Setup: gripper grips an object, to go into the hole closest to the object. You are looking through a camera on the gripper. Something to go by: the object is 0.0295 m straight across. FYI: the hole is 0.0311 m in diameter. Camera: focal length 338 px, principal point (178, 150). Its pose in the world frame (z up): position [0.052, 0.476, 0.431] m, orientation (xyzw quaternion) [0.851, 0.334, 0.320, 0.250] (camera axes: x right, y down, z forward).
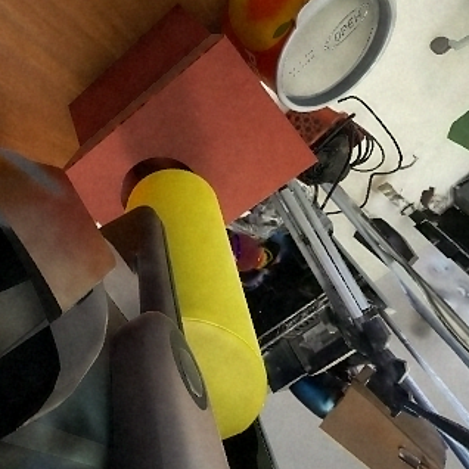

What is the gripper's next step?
Move the object 4.4 mm left and 4.5 mm to the far side. Then push it straight in.
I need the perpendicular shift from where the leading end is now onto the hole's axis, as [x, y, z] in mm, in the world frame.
[0.0, -6.3, 0.0]
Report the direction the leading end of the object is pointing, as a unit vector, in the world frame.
[0.54, -0.01, -0.84]
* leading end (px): (172, 211)
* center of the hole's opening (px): (160, 195)
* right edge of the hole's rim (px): (201, 196)
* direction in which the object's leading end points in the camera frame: [-0.02, -0.31, 0.95]
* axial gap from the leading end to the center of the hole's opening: 20.3 mm
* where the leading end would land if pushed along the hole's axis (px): (172, 184)
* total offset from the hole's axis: 6.3 mm
